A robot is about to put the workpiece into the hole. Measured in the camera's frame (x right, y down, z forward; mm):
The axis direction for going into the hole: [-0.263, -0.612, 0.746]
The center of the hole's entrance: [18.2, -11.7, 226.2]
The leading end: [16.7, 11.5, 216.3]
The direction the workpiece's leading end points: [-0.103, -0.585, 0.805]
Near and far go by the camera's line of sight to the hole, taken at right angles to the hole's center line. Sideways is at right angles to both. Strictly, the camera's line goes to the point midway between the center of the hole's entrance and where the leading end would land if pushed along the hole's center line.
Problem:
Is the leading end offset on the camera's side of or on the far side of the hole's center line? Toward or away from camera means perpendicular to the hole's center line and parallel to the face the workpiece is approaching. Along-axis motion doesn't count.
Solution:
Far side
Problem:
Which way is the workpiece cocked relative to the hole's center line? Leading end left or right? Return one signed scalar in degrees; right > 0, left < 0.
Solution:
7
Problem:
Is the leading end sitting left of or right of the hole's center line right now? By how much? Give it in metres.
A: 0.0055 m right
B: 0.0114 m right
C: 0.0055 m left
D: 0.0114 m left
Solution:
D
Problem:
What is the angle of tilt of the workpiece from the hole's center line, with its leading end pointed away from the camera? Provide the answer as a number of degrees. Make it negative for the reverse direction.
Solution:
7
